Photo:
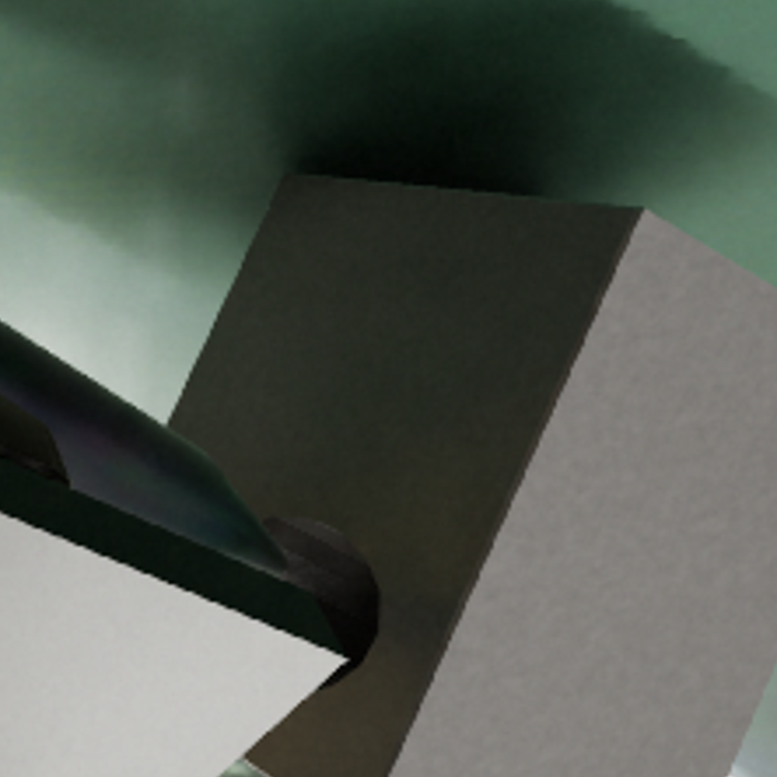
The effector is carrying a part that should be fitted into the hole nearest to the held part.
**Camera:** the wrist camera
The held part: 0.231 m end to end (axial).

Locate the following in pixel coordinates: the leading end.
[270, 561]
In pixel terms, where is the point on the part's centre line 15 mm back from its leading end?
[187, 518]
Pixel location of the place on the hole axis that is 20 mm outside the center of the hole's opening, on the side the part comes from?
[176, 546]
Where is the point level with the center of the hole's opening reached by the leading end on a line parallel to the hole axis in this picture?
[305, 579]
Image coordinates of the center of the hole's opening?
[284, 601]
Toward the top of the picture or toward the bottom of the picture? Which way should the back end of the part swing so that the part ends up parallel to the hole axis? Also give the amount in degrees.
0 degrees
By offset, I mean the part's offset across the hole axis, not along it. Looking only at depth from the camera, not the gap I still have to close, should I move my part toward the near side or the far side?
Toward the far side.
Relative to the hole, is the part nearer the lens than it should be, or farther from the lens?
Nearer
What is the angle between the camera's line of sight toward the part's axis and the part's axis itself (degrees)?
54
